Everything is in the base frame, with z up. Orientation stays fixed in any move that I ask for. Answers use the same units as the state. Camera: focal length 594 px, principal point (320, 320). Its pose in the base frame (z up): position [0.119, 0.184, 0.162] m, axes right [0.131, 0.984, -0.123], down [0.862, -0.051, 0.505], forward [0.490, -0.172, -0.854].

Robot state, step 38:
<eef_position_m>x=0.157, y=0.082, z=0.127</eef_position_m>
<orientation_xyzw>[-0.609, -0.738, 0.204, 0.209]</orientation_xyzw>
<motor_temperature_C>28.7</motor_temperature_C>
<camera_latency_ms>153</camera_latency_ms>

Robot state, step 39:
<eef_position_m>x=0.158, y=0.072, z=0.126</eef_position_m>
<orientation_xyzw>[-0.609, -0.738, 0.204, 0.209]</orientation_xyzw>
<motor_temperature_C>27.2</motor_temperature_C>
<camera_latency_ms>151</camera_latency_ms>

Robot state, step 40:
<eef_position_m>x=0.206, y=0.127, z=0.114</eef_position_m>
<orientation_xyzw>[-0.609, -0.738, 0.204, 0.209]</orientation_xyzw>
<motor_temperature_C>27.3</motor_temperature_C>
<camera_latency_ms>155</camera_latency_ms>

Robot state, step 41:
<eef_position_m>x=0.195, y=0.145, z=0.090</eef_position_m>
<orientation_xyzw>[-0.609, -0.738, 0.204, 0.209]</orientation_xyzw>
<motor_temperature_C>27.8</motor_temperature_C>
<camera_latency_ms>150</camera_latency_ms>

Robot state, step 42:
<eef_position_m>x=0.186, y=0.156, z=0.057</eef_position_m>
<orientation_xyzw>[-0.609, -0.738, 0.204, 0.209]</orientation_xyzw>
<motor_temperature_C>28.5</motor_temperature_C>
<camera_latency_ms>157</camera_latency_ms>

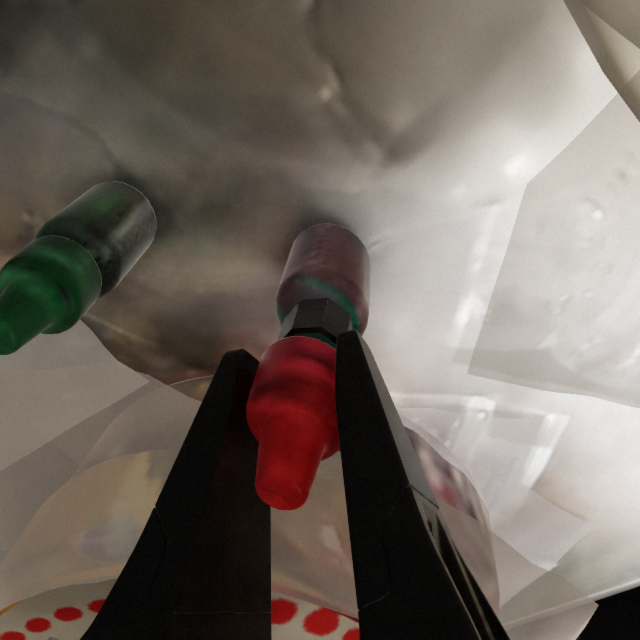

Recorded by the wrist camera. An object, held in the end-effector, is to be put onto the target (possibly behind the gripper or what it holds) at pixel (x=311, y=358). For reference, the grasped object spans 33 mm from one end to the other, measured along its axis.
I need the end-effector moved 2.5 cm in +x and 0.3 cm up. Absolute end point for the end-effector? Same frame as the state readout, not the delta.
x=0.211, y=0.156, z=0.060
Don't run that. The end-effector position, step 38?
x=0.157, y=0.082, z=0.127
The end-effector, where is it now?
x=0.186, y=0.156, z=0.057
